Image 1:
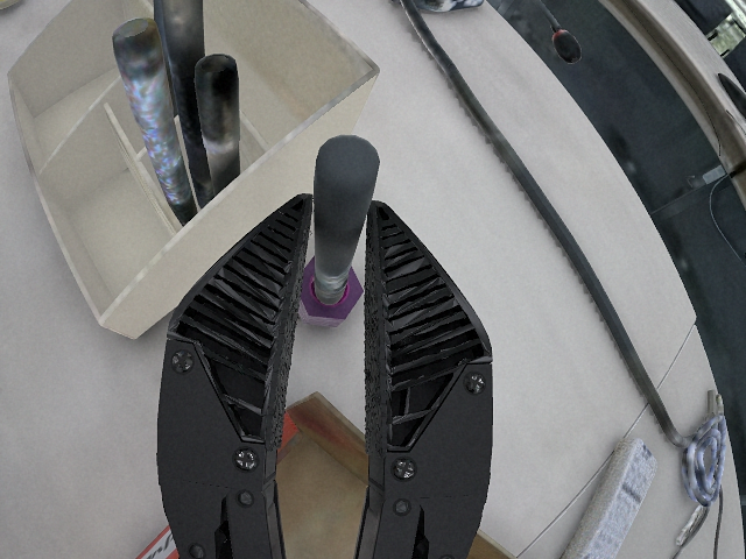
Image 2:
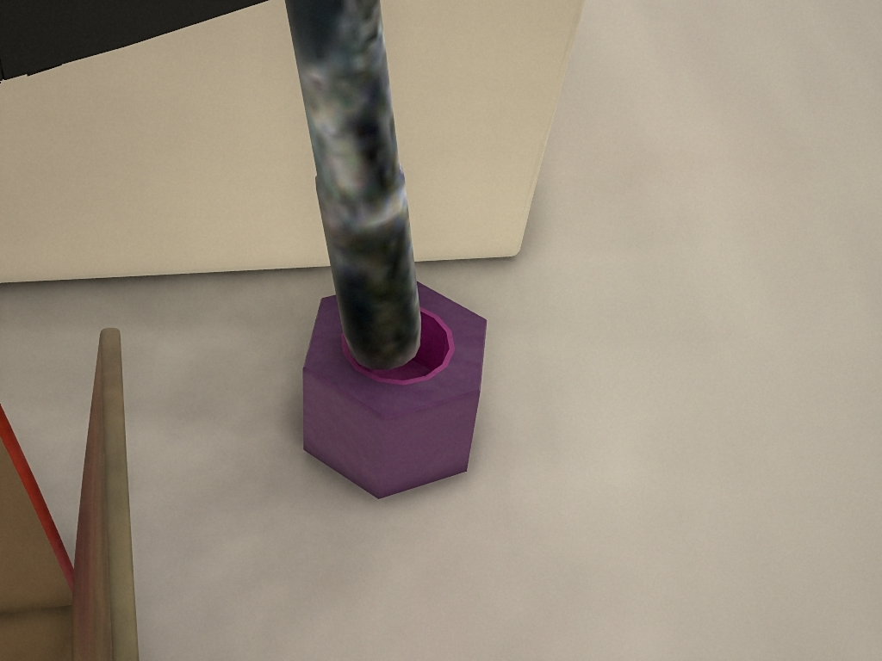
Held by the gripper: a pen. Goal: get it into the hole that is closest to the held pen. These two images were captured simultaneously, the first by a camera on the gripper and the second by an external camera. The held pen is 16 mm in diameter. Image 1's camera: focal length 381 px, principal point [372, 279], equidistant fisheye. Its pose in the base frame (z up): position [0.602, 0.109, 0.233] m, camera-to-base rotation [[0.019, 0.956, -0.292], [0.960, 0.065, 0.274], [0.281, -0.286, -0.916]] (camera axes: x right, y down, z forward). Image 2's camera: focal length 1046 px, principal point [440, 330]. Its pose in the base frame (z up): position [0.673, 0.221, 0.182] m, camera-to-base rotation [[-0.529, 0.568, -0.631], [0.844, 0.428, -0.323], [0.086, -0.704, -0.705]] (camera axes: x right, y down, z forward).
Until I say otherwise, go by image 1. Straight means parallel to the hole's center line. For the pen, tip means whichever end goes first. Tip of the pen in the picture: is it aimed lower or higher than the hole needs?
higher
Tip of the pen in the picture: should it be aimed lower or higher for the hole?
lower
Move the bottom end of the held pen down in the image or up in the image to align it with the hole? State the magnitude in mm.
Up, 4.1 mm
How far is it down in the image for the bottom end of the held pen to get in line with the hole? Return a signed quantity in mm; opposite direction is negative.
-4.1
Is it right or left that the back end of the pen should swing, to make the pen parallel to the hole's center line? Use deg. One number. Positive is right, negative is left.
8
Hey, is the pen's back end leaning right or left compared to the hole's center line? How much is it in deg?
Left, 8 deg
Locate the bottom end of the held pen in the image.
[329, 293]
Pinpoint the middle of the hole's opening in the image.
[329, 286]
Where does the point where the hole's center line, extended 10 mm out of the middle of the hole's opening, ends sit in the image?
[332, 281]
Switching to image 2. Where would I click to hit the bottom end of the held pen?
[385, 348]
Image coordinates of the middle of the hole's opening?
[398, 342]
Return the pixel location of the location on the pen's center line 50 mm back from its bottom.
[354, 141]
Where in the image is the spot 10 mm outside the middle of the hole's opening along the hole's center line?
[400, 307]
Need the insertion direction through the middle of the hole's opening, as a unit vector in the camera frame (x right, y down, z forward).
[-0.09, 0.70, 0.71]
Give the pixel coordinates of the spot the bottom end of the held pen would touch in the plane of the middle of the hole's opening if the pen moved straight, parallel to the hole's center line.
[385, 352]
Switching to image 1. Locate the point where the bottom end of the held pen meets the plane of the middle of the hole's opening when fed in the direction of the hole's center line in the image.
[328, 293]
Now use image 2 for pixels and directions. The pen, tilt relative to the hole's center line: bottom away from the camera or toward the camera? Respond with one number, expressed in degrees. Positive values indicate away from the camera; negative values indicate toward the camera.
-1
